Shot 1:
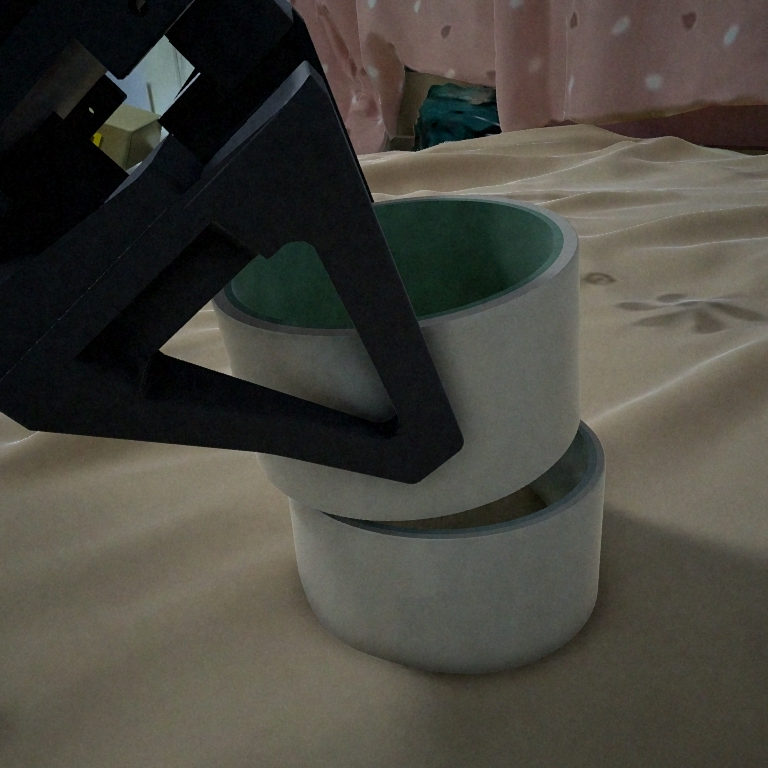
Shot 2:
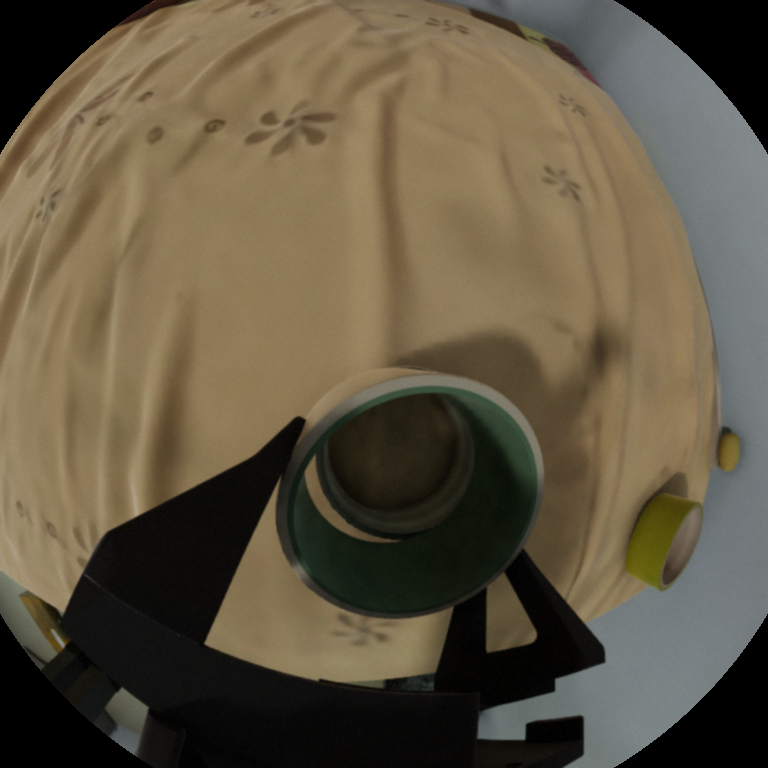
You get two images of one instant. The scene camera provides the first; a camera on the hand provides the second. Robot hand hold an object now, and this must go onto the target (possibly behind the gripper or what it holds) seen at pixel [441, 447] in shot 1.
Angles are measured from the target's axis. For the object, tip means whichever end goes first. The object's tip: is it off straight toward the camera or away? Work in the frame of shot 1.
Away, by 7°.

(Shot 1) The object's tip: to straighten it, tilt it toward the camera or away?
Toward, by 7°.

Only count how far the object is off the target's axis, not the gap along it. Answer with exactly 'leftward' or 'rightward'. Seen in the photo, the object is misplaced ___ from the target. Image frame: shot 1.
leftward

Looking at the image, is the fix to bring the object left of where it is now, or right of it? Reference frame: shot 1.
The fix is to bring it right.

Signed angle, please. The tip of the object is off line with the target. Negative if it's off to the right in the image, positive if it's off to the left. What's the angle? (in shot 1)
-4°

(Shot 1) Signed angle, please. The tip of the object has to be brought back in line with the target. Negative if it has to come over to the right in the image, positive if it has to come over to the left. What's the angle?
4°

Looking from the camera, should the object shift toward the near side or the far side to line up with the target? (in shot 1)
Near side

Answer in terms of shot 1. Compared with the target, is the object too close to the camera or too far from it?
Too far
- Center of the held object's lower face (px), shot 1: (414, 412)
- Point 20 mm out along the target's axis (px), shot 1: (439, 378)
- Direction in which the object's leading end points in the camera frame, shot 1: [0.14, 0.85, 0.50]
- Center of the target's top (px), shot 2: (407, 457)
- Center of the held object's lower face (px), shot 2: (394, 468)
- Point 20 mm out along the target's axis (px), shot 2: (417, 466)
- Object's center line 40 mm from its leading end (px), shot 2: (420, 511)
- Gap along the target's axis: 8.6 mm
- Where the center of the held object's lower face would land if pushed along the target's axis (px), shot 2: (391, 464)
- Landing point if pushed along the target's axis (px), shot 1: (415, 441)
